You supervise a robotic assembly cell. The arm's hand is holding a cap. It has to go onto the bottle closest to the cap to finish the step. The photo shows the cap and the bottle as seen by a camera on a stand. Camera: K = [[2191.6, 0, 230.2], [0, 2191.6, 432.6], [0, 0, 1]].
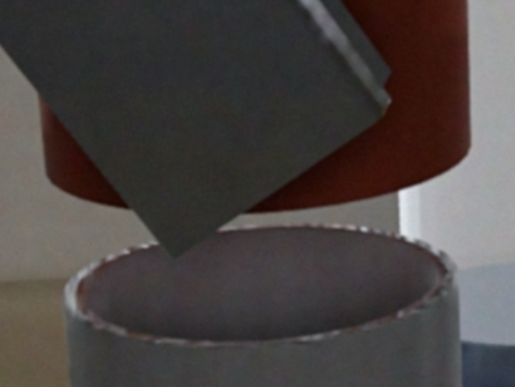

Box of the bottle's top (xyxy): [59, 222, 457, 349]
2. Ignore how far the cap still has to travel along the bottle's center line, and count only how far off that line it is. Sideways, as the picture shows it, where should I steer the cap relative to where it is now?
Further left
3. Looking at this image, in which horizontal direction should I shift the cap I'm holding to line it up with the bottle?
To the left.
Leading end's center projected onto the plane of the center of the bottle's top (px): (263, 241)
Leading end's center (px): (257, 151)
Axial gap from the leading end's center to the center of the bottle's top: 8.8 mm
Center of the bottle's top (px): (259, 281)
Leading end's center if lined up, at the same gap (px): (253, 187)
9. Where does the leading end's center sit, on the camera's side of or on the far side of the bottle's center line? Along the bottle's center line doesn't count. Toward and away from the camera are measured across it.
Far side
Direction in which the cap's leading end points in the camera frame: [0.06, 0.92, 0.38]
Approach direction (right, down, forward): [0.07, 0.92, 0.38]
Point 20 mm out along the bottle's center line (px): (244, 62)
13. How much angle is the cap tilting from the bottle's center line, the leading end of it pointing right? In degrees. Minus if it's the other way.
0
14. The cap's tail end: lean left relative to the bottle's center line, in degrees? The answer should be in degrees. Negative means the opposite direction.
0
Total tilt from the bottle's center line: 0°
